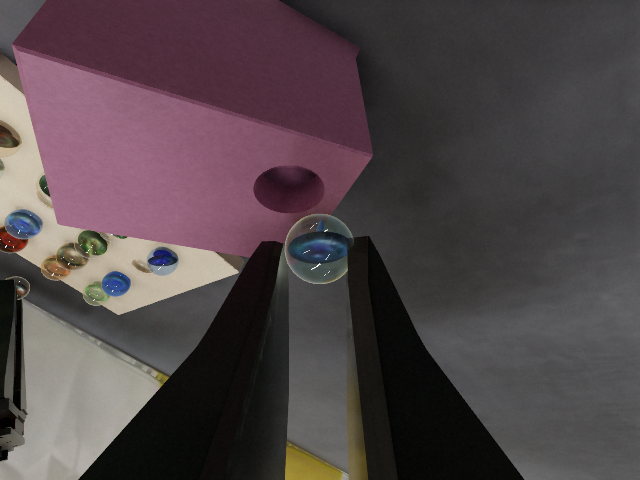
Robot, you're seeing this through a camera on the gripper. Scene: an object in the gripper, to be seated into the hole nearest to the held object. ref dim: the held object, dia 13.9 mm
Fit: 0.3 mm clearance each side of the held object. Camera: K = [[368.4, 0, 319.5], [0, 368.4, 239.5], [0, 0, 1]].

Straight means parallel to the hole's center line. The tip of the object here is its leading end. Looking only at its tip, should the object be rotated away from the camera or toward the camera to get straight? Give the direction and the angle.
Away from the camera, 2°

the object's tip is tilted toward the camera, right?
yes

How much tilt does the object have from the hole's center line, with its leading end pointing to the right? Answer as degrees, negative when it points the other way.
-1

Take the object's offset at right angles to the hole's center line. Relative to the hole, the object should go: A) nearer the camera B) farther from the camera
A

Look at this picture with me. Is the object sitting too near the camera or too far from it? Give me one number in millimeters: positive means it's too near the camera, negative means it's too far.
-4.2 mm
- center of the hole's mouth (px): (289, 191)
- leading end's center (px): (318, 220)
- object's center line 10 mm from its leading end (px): (320, 262)
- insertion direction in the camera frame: [-0.05, -0.83, 0.56]
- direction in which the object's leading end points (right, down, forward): [-0.06, -0.85, 0.53]
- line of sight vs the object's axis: 55 degrees
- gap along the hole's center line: 4.4 mm
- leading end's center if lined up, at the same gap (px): (289, 207)
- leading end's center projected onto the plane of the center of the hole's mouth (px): (317, 203)
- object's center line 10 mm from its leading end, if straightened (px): (320, 261)
